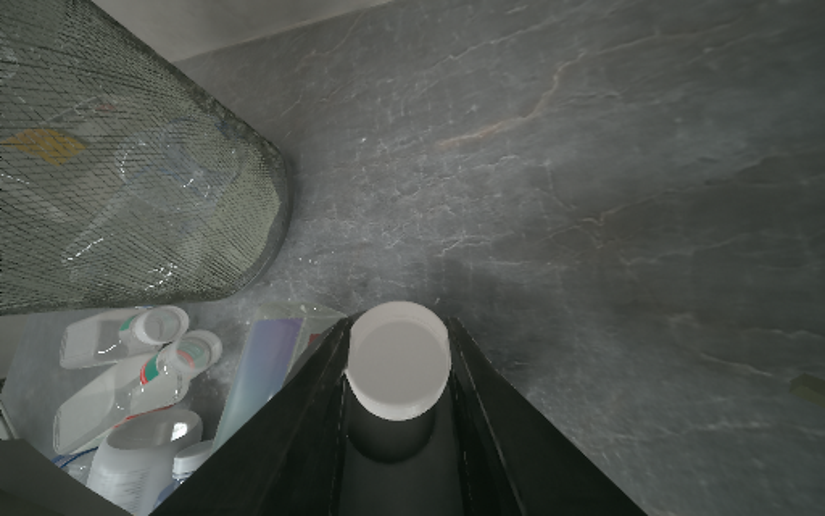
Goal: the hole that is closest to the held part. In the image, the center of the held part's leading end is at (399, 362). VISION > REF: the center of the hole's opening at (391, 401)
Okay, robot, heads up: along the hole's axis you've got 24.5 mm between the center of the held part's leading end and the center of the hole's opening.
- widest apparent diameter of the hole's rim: 110 px
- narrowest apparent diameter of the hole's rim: 97 px
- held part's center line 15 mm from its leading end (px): (398, 347)
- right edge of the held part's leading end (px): (448, 367)
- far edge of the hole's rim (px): (398, 354)
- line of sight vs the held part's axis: 20.5 degrees
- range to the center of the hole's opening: 13.0 cm
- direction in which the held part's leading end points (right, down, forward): [-0.01, 0.69, 0.73]
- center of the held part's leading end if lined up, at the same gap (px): (394, 383)
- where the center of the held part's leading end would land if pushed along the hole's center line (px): (396, 383)
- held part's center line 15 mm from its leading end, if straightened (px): (401, 346)
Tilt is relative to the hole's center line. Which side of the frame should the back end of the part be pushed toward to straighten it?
Right
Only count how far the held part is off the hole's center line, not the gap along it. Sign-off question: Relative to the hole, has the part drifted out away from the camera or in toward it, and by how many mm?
Out away from the camera, 8.0 mm
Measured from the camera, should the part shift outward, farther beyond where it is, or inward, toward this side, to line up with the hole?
Inward
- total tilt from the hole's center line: 4.9 degrees
